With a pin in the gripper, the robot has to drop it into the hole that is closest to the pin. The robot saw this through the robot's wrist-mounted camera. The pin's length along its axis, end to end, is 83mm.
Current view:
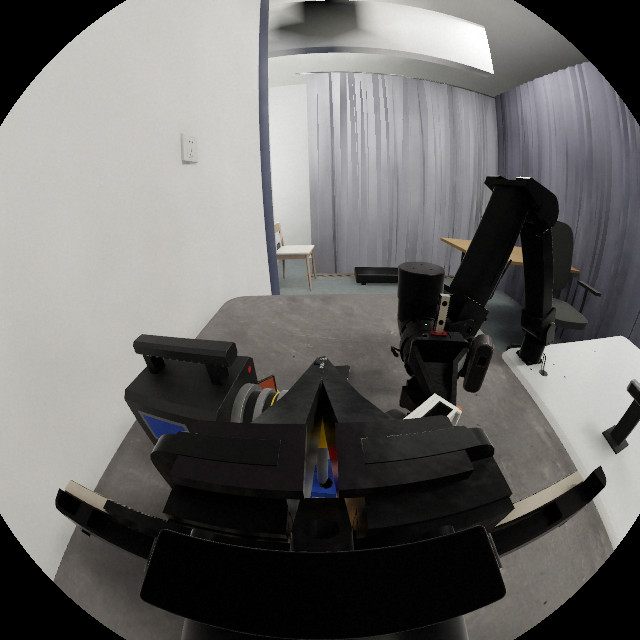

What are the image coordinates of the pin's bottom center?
(322, 481)

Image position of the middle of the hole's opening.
(326, 483)

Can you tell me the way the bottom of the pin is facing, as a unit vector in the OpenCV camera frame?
[0.02, 0.90, 0.43]

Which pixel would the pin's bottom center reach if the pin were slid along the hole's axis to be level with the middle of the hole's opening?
(322, 482)

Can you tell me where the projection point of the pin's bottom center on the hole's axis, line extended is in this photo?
(326, 482)

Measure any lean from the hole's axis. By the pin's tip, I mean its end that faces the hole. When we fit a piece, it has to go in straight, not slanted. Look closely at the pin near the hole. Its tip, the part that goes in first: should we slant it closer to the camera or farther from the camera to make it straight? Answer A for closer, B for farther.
B

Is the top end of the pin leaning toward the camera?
No

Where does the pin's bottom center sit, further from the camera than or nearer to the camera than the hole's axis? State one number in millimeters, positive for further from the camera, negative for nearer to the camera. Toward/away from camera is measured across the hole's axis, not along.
0.8

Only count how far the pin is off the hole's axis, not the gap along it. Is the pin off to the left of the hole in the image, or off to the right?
It's off to the left.

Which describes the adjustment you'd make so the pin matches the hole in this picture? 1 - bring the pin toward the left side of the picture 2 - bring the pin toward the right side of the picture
2

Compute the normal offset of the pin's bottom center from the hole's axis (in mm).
2.5 mm
